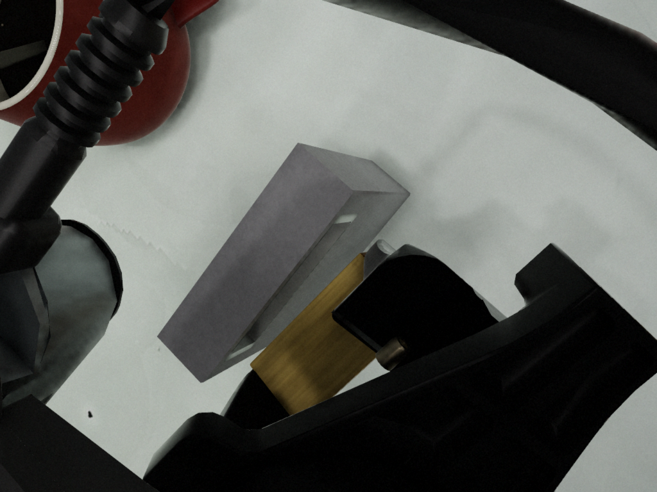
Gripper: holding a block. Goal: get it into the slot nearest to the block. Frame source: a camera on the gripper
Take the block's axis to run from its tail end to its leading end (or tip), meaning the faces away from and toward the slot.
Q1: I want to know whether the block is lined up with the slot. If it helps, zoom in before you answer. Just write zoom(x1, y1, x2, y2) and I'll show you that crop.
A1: zoom(180, 120, 440, 380)
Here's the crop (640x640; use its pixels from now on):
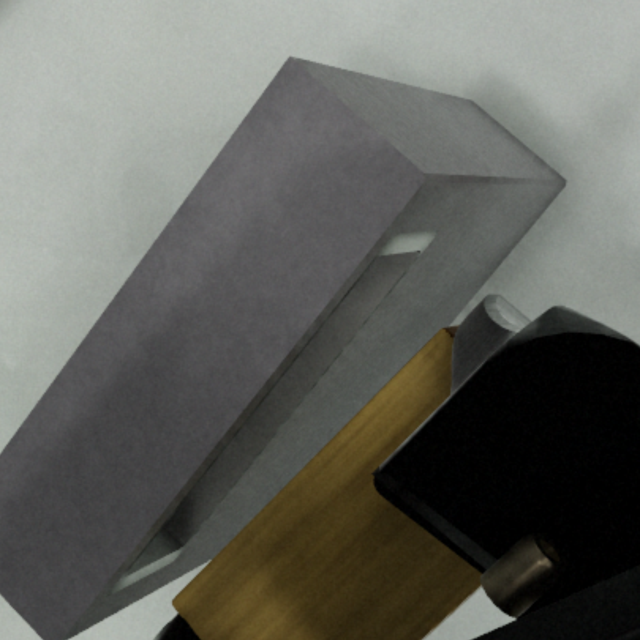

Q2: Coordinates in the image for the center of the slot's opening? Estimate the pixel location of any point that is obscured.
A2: (272, 414)

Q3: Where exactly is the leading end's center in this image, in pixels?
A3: (320, 462)

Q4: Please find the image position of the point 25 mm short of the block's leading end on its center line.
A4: (438, 599)

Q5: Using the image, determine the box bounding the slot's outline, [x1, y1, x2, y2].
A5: [122, 250, 422, 578]

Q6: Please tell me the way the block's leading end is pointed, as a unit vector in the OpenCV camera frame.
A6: [-0.65, -0.72, 0.22]

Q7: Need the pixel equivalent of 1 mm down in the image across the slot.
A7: 7.0

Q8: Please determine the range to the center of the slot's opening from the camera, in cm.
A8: 19.4 cm

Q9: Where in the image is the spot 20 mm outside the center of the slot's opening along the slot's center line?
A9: (372, 510)

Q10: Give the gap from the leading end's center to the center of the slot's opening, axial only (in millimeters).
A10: 10 mm

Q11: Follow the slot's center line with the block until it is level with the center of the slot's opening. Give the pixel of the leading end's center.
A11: (268, 413)

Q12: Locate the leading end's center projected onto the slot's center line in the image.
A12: (323, 463)

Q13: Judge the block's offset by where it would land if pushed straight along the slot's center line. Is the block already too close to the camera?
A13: Yes

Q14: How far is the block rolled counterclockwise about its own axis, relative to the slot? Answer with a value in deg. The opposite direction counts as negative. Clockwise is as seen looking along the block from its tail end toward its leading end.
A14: 0

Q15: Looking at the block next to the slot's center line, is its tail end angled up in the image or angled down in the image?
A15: Down

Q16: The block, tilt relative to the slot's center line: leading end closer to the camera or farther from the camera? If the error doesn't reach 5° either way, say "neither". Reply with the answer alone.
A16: neither
